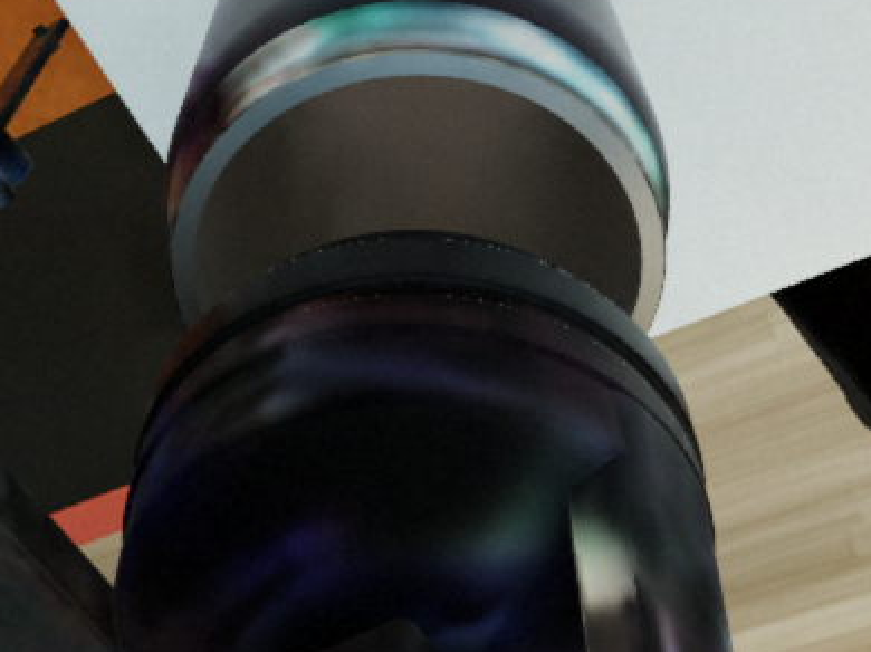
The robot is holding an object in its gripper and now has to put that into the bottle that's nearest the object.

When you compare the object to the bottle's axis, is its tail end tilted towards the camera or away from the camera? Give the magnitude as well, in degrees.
Towards, 1°
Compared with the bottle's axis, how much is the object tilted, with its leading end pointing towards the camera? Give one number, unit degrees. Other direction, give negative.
-1
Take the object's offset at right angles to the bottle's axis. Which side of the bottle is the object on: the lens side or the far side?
the far side
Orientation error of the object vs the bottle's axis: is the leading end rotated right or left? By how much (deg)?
Right, 1°
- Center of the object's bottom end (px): [416, 433]
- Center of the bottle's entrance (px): [415, 277]
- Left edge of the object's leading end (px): [182, 432]
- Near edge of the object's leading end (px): [413, 229]
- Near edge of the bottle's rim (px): [412, 72]
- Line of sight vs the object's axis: 40°
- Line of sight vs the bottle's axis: 34°
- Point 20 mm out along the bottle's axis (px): [417, 356]
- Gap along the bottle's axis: 21.5 mm
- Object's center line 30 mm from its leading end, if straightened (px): [418, 595]
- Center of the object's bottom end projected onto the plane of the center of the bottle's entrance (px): [415, 343]
